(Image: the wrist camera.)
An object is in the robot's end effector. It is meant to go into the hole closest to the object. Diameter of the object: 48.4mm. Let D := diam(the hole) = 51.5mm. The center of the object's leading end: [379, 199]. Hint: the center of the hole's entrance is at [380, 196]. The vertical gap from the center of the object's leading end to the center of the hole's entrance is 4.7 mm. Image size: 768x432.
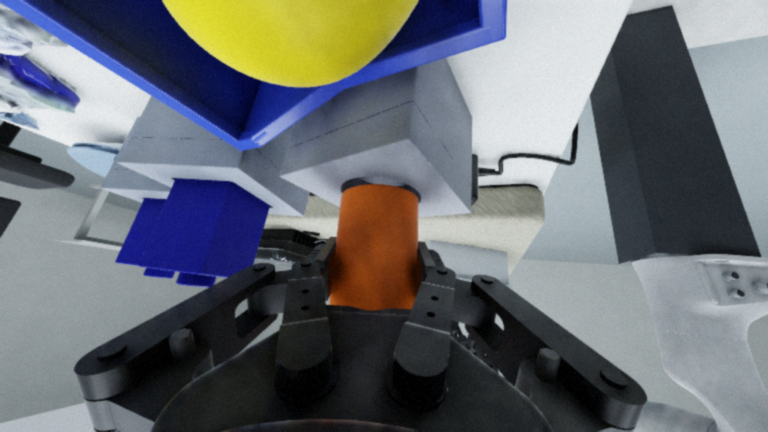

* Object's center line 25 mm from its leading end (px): [377, 238]
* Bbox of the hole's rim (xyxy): [340, 177, 420, 210]
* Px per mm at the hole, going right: 1.5
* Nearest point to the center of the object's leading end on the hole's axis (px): [379, 202]
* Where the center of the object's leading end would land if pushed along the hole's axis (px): [380, 193]
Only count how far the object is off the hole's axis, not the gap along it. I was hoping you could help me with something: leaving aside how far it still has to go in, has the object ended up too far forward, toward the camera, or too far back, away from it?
forward
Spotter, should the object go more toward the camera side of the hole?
No
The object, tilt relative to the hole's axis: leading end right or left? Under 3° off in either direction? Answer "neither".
Left
